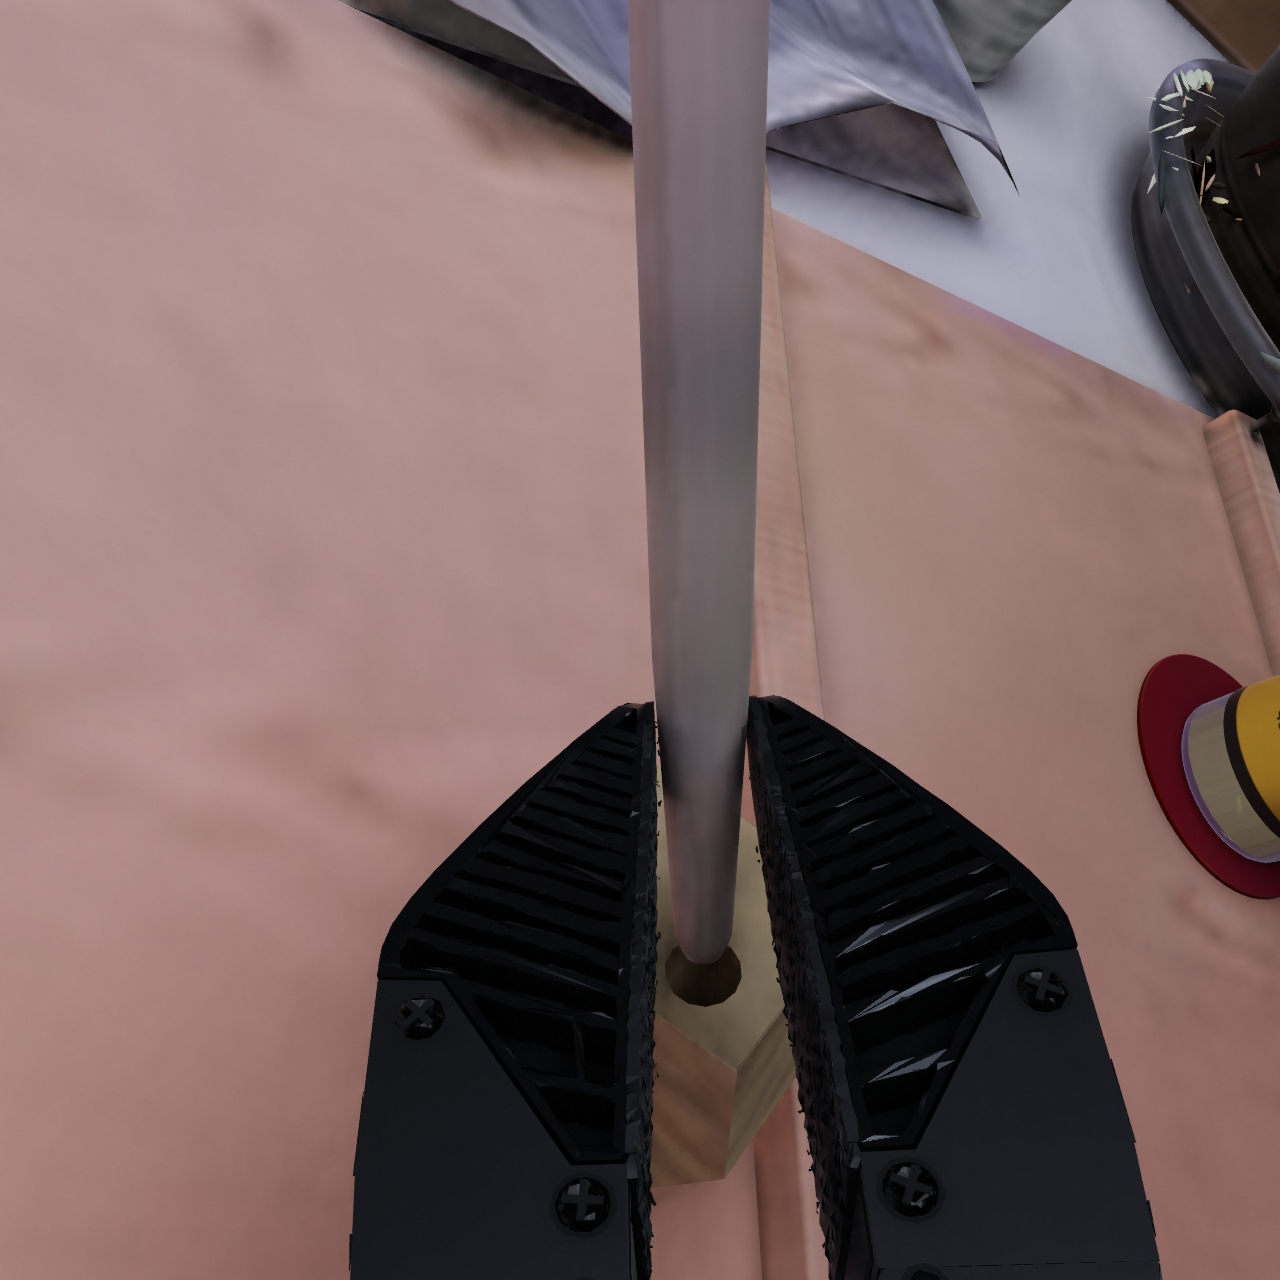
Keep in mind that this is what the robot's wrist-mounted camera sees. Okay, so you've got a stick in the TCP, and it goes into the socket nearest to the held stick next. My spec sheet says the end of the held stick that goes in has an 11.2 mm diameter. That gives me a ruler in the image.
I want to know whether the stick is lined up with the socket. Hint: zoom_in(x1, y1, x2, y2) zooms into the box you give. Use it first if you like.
zoom_in(520, 730, 830, 1040)
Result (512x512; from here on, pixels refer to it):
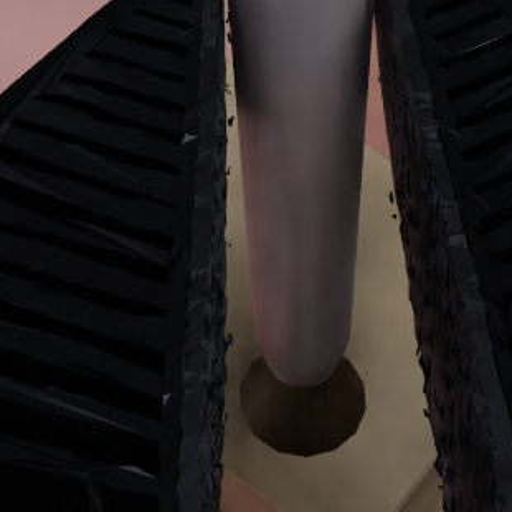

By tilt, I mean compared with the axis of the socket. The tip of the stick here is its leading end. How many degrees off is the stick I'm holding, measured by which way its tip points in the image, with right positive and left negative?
2°

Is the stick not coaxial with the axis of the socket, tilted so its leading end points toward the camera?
Yes

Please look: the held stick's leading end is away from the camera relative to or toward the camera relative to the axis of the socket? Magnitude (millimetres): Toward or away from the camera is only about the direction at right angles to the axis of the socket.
0.2 mm away

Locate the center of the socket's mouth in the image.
[302, 397]

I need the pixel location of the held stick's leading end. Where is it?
[302, 359]

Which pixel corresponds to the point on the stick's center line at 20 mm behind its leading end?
[301, 214]

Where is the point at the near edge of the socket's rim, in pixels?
[298, 456]

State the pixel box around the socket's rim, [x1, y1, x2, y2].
[239, 342, 365, 455]

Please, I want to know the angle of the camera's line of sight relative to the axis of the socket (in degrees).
29

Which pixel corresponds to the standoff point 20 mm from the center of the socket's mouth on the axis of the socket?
[310, 285]

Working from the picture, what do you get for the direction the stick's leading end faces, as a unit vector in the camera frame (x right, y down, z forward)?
[0.03, 0.78, 0.62]

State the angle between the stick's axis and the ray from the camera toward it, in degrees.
38

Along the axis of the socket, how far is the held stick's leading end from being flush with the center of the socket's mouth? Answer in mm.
6.8 mm

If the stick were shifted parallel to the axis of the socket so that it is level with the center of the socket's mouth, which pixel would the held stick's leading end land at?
[300, 396]

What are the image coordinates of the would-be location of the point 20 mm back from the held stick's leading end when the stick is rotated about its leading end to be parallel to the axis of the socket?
[309, 241]
